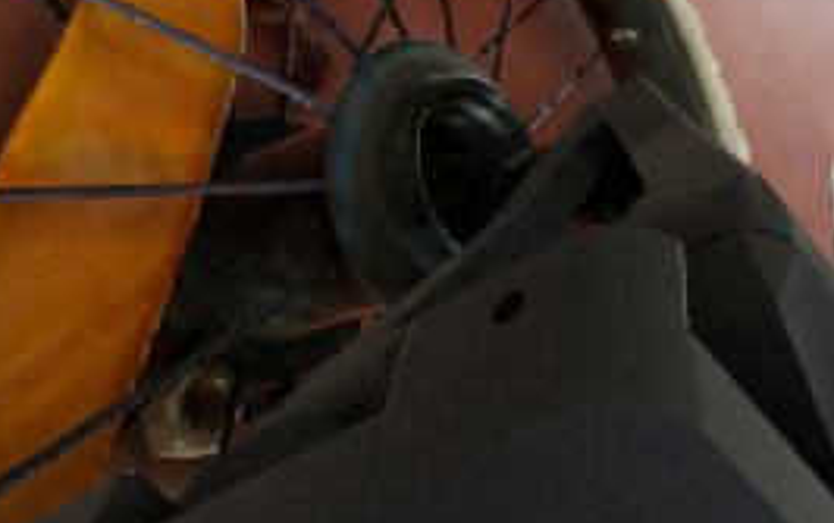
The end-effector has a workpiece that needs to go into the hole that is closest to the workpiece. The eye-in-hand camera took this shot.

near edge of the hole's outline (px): (425, 183)

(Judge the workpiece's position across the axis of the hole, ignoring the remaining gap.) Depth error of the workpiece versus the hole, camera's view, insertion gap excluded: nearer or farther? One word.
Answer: farther

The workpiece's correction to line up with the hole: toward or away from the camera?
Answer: Toward

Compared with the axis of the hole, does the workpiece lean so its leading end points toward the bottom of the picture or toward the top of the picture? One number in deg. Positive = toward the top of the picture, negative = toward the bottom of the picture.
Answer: 3

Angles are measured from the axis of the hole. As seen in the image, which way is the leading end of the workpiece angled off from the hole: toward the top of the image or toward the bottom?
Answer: top
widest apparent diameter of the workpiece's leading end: 122 px
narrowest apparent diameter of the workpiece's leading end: 85 px
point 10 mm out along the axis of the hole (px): (525, 151)
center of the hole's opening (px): (484, 166)
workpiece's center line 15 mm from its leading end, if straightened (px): (592, 193)

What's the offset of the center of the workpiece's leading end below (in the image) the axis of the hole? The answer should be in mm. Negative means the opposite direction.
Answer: 11.4

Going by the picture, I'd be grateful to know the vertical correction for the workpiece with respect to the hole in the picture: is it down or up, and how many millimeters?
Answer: Up, 11.4 mm

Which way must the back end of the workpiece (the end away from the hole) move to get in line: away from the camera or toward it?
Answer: Away from the camera

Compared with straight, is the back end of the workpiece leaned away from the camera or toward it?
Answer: Toward the camera
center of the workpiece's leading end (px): (528, 214)
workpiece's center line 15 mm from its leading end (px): (585, 200)
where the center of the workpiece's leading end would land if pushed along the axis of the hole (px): (513, 219)
